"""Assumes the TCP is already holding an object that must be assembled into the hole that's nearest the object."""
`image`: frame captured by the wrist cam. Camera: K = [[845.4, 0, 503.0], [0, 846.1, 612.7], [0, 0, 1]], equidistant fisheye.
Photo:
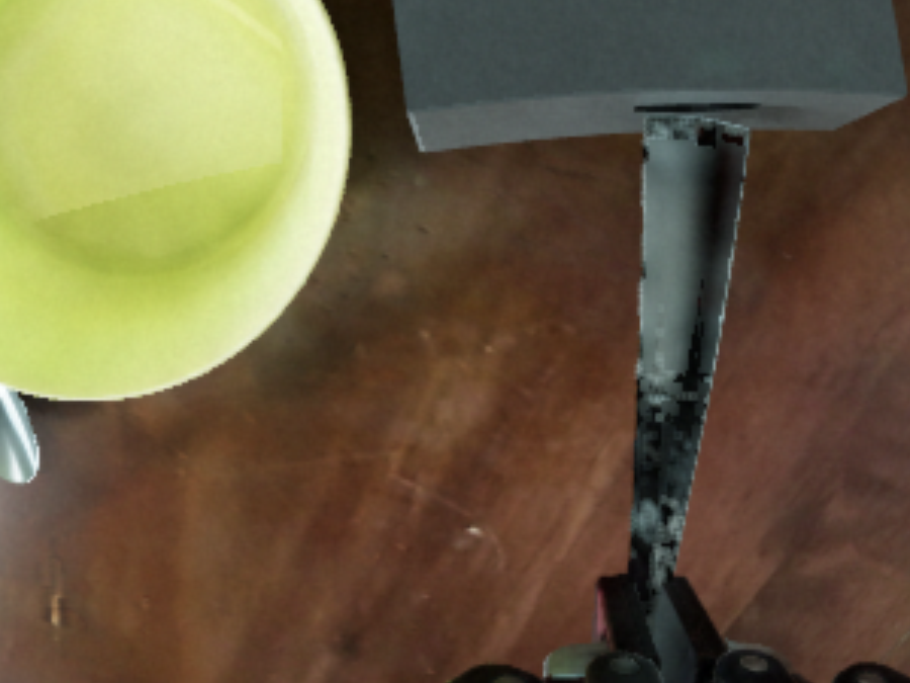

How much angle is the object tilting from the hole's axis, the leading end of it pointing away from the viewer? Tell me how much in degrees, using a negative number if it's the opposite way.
-8
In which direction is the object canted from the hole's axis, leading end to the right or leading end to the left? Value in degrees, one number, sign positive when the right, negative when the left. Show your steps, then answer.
Leading end at [696, 116]
50 mm back along its center line: [673, 396]
If it were straight, that would be at [727, 406]
The difference has a component of 54.0 px to the left
At about 5.69 px/mm, that's 54.0 / 5.69 = 9.5 mm
Its rear end leans asin(9.5 / 50) = 11° that way, so its leading end points to the right
Answer: 11
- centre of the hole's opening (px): [695, 108]
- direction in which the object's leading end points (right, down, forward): [0.03, -0.86, -0.50]
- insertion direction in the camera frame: [-0.12, -0.93, -0.34]
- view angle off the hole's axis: 77°
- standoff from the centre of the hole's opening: 1.8 mm
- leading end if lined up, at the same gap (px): [696, 118]
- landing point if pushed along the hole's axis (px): [695, 106]
